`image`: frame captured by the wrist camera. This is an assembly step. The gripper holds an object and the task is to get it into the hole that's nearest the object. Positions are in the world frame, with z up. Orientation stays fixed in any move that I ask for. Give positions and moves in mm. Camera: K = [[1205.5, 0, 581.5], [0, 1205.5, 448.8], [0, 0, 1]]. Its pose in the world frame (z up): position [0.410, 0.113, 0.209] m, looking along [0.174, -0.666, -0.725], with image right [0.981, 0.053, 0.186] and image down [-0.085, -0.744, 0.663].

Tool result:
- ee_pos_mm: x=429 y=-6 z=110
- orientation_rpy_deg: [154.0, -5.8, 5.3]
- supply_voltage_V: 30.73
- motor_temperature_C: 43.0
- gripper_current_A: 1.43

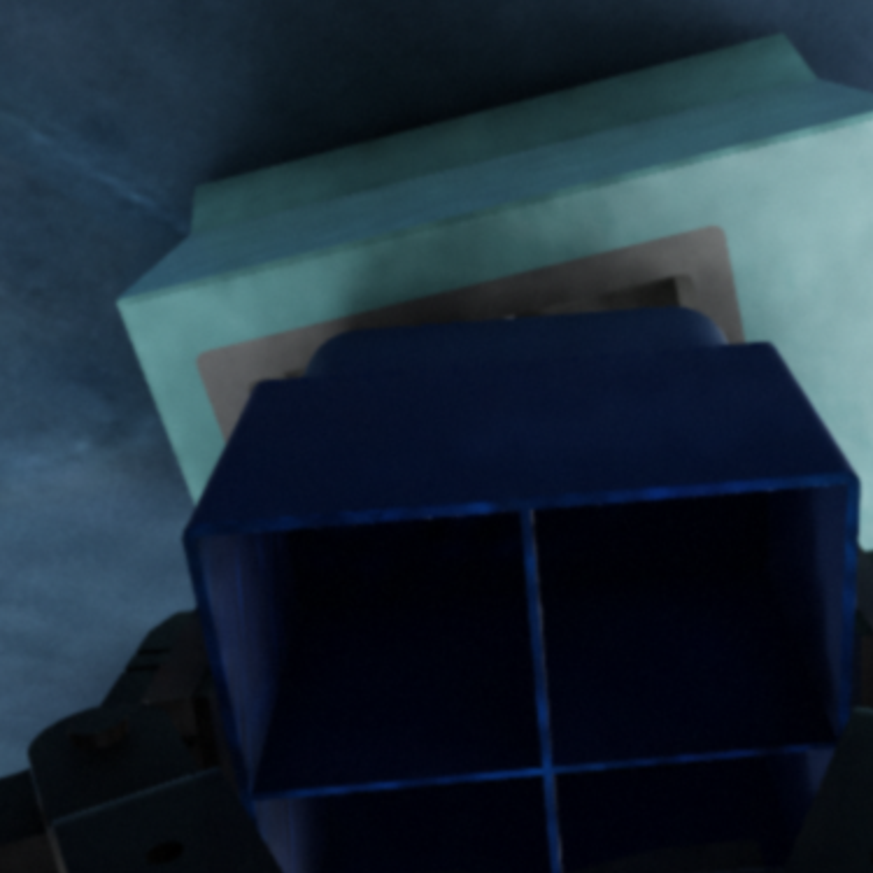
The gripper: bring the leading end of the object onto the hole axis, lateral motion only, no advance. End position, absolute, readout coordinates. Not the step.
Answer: x=428 y=-11 z=112
